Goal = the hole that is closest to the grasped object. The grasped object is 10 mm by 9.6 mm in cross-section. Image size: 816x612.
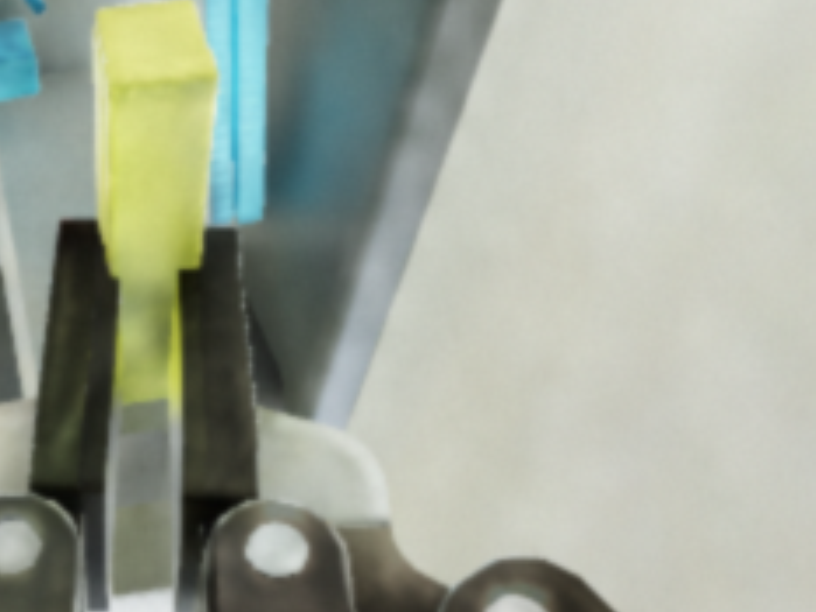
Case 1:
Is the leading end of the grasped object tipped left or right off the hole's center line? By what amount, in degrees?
0°

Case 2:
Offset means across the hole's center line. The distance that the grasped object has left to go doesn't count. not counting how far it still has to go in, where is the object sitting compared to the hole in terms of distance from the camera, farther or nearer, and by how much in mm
farther, 7.0 mm

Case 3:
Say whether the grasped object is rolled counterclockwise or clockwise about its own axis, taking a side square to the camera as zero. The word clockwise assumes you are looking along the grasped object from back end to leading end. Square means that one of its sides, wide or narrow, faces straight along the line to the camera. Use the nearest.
Counterclockwise

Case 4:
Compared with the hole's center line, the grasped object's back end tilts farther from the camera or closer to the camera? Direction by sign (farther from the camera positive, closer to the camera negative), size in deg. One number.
-6

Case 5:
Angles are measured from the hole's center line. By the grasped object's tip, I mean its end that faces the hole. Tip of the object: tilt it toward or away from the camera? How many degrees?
Toward, 6°

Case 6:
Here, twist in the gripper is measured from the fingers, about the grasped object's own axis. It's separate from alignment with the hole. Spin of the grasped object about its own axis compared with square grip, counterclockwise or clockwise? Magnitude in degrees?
Counterclockwise, 12°

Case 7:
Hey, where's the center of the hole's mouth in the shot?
(136, 468)

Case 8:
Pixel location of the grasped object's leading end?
(142, 372)

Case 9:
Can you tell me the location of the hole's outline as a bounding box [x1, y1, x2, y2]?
[90, 428, 183, 509]

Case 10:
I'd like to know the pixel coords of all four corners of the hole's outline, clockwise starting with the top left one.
(90, 440), (165, 428), (183, 497), (105, 509)

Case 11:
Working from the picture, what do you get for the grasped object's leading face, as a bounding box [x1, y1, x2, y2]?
[99, 335, 187, 411]

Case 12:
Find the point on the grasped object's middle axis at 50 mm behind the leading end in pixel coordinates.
(153, 98)

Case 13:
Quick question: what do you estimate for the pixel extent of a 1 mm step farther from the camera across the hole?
6.6

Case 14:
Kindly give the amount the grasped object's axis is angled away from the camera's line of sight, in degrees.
30°

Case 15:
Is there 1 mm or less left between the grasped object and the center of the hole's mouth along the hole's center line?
No

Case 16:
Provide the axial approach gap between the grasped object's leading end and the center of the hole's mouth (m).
0.0118 m

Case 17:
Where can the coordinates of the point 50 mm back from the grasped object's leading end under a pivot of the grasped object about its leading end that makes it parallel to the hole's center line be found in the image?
(160, 57)

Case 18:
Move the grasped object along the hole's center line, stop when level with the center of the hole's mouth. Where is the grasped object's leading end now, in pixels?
(140, 424)
